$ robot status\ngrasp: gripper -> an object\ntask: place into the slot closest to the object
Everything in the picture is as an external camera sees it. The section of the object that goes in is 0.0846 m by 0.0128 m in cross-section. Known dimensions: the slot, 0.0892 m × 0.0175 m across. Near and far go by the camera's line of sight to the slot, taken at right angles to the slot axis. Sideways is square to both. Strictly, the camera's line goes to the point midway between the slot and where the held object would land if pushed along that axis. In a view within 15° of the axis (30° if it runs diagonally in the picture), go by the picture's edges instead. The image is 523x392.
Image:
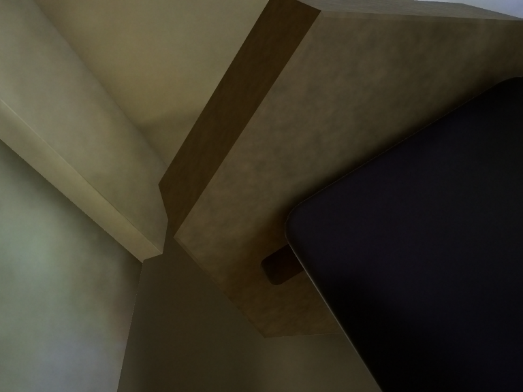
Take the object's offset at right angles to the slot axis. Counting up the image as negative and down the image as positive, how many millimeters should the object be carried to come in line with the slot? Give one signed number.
+16.4 mm
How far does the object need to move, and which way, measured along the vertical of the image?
16.4 mm toward the bottom
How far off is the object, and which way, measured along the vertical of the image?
16.4 mm toward the top
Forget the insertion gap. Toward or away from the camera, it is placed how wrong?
Too much toward the camera
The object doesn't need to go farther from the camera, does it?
Yes, it does.
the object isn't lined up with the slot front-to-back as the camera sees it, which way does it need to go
back, away from the camera
